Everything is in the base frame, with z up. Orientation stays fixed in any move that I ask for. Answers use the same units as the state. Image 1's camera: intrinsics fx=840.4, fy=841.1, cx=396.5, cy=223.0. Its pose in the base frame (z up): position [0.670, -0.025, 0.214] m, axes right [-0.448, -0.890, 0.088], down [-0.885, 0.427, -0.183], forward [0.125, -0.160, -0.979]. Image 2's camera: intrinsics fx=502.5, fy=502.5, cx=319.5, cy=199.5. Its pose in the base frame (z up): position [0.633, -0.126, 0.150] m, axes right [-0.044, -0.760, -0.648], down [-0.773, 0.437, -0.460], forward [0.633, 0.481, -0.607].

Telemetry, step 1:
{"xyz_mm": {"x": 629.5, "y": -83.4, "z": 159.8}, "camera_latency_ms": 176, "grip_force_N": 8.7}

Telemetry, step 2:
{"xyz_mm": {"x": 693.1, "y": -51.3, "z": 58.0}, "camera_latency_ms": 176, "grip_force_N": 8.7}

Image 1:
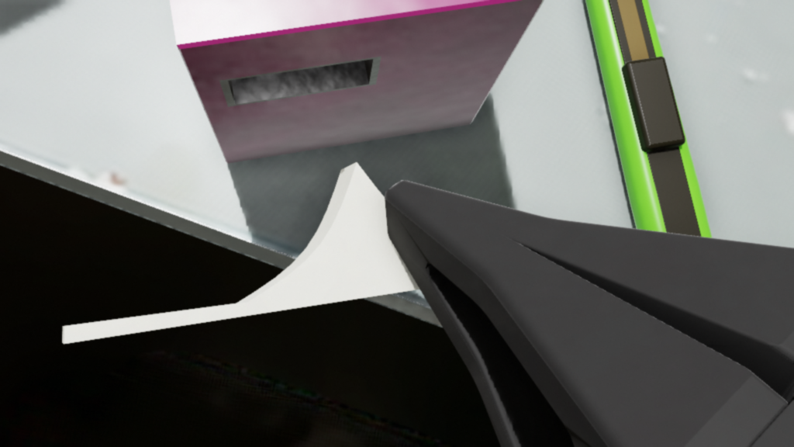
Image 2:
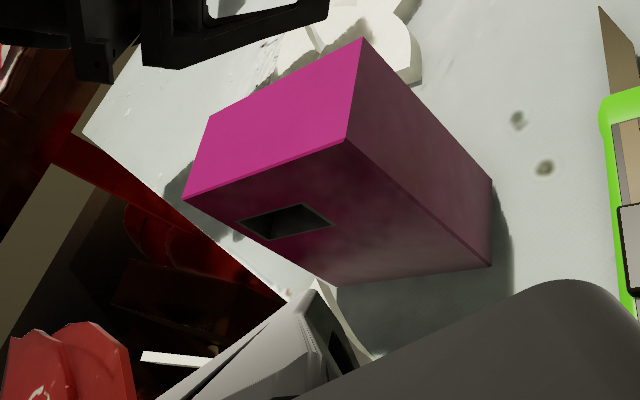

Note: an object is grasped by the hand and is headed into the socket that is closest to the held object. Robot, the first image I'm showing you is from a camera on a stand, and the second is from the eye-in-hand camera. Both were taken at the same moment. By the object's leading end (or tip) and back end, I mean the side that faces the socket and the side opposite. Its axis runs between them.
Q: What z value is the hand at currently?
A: 58.0 mm
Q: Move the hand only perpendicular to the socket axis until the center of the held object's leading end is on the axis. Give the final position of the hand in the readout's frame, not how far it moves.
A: {"x": 694.9, "y": -44.8, "z": 71.1}
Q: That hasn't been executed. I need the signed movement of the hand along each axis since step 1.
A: {"x": 63.6, "y": 32.1, "z": -101.8}
